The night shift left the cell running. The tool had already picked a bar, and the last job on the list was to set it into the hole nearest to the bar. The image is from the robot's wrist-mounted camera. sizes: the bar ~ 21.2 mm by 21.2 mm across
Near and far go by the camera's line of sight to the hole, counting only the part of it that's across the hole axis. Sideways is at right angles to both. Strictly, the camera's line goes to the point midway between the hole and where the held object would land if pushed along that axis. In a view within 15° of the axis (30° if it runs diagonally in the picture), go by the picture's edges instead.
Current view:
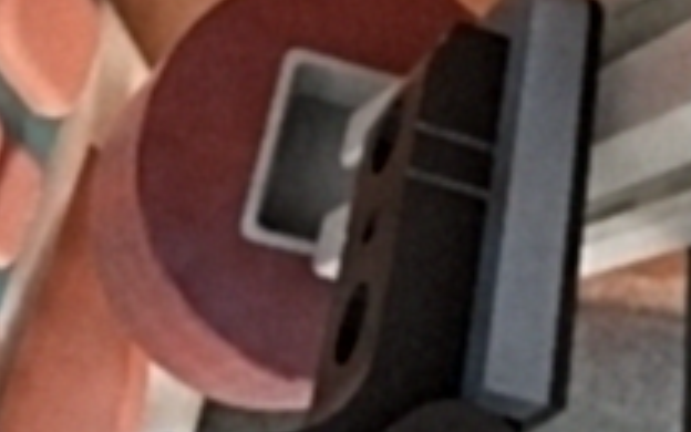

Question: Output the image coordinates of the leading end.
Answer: (411, 209)
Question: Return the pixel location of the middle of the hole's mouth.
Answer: (357, 163)
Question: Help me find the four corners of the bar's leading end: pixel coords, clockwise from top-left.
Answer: (354, 107), (502, 152), (468, 312), (310, 271)
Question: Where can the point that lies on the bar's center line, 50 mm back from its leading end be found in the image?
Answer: (575, 132)
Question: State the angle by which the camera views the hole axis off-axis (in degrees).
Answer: 22 deg
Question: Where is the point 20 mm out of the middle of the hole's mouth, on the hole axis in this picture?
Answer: (411, 128)
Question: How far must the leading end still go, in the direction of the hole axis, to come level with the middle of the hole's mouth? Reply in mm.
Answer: 4.5 mm
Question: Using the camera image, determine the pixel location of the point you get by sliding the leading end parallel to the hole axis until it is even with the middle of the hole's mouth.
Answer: (398, 215)
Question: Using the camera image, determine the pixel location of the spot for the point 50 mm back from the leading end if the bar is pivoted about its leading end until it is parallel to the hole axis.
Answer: (582, 120)
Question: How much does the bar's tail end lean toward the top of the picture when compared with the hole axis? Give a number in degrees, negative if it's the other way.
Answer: -1
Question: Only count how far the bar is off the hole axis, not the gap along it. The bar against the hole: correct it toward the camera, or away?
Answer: toward the camera
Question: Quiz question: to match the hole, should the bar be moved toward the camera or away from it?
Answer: Toward it
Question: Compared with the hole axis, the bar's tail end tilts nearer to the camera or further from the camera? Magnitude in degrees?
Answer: nearer, 1 deg
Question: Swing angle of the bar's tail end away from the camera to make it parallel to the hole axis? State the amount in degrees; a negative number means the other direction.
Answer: 1
